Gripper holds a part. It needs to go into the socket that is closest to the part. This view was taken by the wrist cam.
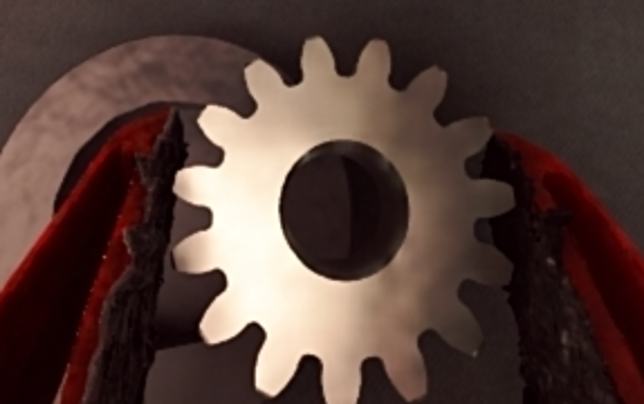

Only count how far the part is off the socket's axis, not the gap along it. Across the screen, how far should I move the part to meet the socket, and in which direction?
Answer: 30.1 mm to the left
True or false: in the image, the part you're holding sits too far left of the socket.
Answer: False
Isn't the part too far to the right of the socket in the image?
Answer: Yes
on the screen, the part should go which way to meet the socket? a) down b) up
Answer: a
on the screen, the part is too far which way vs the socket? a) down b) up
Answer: b
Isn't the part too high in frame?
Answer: Yes
